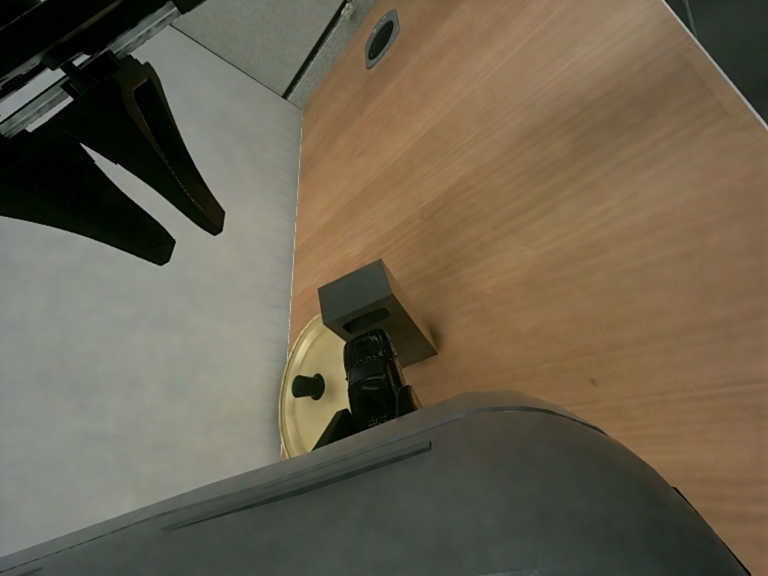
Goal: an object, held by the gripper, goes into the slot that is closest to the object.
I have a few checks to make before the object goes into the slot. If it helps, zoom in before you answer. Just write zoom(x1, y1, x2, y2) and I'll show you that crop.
zoom(280, 250, 440, 410)
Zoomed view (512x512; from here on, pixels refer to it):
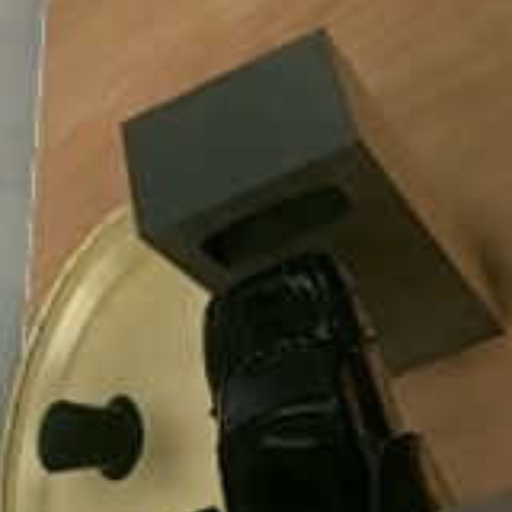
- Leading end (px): (267, 271)
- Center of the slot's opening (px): (276, 225)
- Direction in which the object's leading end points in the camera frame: [-0.25, -0.78, 0.58]
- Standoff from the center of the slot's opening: 8.9 mm
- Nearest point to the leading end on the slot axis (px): (286, 267)
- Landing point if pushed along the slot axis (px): (258, 229)
